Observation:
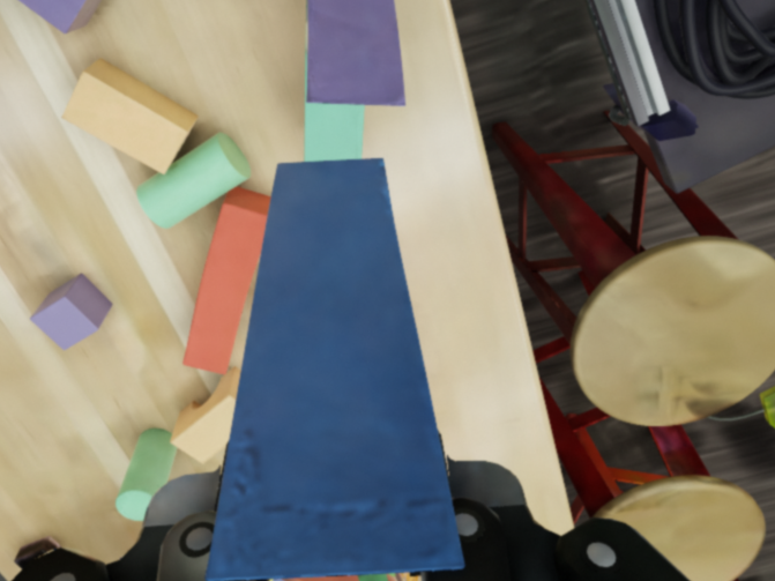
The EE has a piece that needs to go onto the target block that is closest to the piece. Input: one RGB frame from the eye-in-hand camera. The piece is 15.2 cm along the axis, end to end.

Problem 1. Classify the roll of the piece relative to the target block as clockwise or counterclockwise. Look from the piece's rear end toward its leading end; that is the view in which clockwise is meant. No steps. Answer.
Counterclockwise

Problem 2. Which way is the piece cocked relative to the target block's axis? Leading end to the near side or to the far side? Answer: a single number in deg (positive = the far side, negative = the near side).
-1

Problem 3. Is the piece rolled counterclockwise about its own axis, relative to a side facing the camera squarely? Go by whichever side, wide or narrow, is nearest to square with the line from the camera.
Yes

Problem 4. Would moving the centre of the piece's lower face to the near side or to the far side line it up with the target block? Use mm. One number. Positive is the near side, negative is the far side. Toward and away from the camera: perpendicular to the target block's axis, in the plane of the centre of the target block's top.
8.1
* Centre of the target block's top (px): (334, 104)
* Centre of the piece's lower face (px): (335, 255)
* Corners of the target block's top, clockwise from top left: (304, 29), (369, 32), (361, 171), (303, 169)
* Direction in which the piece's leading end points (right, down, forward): [-0.03, -0.48, 0.87]
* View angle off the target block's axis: 15°
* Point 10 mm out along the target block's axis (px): (334, 108)
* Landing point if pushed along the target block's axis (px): (334, 117)
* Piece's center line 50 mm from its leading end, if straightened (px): (335, 333)
